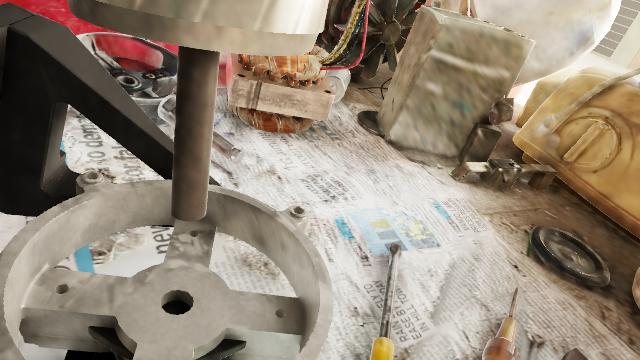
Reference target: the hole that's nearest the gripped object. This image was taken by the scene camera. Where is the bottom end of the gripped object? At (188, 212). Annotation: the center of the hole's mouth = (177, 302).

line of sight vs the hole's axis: 40°
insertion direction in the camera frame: [-0.27, 0.82, 0.51]
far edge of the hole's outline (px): (178, 290)
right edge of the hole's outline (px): (193, 302)
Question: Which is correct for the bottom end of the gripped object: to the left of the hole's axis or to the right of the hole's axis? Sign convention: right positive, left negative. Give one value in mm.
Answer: -0.4
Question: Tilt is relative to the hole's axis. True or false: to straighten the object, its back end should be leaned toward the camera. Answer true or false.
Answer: true
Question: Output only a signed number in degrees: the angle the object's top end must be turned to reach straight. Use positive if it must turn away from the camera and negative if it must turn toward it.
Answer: -7
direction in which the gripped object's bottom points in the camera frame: [-0.19, 0.89, 0.42]
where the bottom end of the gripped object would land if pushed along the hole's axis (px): (175, 301)
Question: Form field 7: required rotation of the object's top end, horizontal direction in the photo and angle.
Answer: Right, 4°
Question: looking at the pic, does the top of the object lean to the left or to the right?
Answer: left
